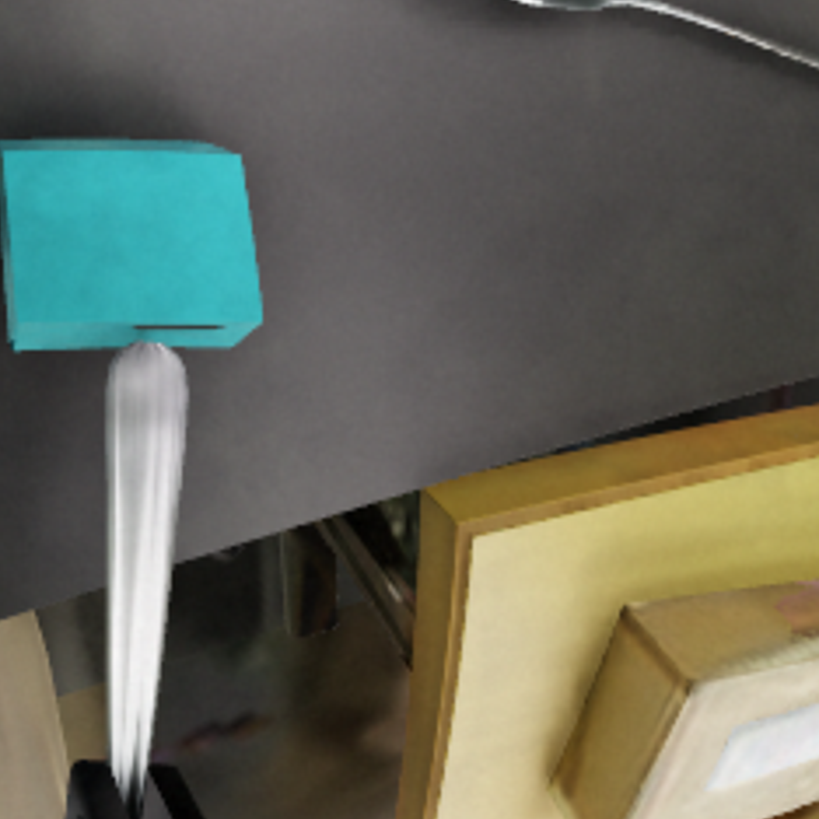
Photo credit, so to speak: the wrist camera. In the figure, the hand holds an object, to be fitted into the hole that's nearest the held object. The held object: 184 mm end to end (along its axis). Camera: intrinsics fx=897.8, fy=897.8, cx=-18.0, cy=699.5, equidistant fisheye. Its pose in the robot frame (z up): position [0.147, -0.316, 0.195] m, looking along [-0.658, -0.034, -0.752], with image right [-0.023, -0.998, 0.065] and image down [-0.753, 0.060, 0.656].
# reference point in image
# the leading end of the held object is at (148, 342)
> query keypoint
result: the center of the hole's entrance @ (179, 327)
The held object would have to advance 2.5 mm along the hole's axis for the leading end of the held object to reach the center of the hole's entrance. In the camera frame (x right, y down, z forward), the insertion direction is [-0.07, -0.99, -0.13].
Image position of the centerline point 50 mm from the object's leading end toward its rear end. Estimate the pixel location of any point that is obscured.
(140, 612)

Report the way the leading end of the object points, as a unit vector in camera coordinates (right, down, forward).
[0.03, -0.99, -0.17]

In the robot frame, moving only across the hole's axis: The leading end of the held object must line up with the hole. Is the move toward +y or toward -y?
-y

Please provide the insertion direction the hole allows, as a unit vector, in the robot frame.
[0.83, 0.01, -0.56]

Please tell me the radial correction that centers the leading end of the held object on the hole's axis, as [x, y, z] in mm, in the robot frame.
[0.8, -5.8, 1.1]

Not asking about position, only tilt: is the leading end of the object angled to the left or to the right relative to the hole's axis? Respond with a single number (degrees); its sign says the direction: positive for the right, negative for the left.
6

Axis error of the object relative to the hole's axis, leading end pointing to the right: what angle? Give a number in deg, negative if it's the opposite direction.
6

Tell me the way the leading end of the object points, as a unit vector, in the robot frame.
[0.85, -0.08, -0.52]
